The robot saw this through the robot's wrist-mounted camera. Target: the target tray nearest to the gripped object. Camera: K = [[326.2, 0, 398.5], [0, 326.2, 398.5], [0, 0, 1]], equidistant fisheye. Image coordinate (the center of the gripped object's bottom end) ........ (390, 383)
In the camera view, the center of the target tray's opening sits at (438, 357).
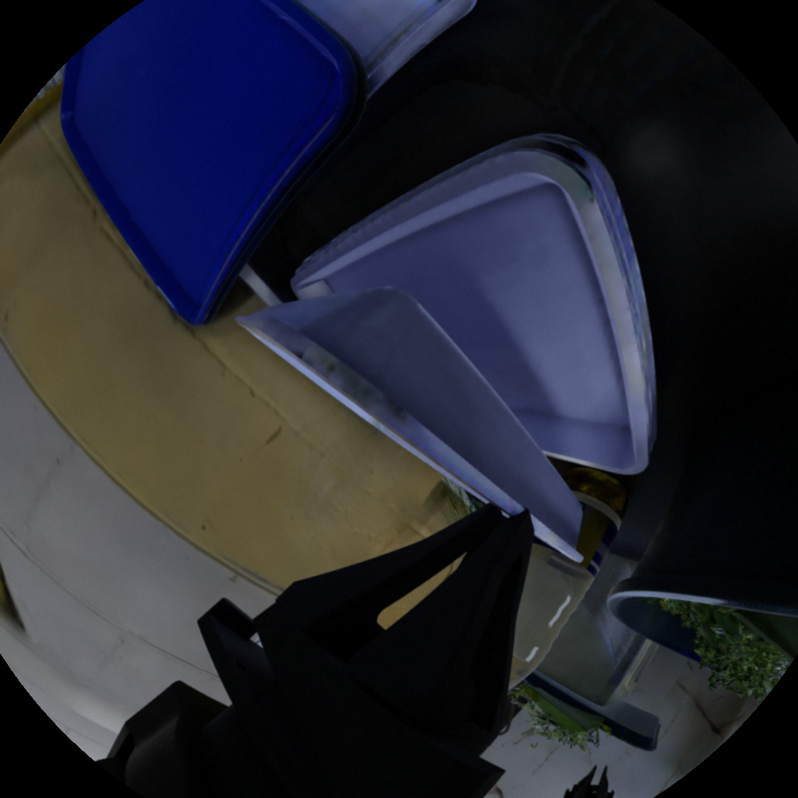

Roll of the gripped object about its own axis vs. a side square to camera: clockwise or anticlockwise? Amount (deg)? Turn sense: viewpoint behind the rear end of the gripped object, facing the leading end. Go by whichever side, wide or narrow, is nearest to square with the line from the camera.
Clockwise, 30 degrees
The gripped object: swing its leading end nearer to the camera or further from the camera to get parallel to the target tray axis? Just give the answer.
Further
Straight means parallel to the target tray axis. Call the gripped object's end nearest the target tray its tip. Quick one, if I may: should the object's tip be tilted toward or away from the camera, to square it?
Away
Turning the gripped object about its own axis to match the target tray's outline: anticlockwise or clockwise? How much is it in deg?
Anticlockwise, 1 degree
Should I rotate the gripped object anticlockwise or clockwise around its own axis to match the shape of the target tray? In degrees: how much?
Anticlockwise, 1 degree
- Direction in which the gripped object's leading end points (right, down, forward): [0.58, -0.81, 0.12]
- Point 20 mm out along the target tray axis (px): (423, 375)
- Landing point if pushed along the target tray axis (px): (422, 346)
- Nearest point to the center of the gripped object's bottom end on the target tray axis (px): (407, 395)
